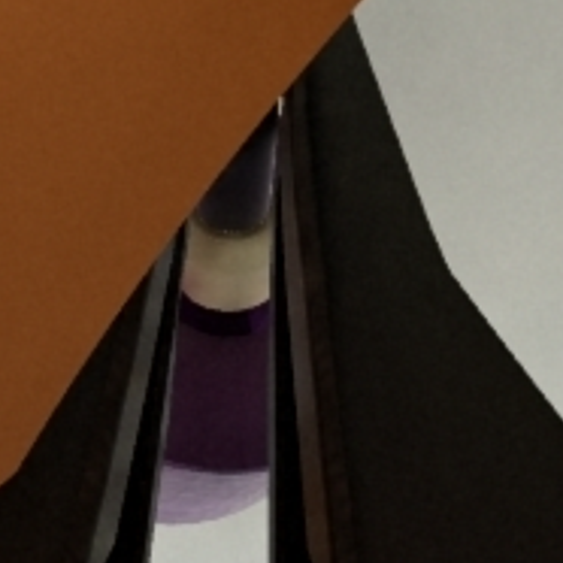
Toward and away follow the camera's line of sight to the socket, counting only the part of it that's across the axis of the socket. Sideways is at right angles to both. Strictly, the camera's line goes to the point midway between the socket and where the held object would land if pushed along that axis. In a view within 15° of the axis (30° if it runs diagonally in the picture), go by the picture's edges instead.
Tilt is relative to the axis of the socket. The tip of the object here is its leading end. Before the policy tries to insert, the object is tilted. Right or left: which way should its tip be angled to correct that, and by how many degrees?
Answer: Left, 11 degrees
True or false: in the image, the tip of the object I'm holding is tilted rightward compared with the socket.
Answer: True
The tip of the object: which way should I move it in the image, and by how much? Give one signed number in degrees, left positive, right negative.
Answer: 11°
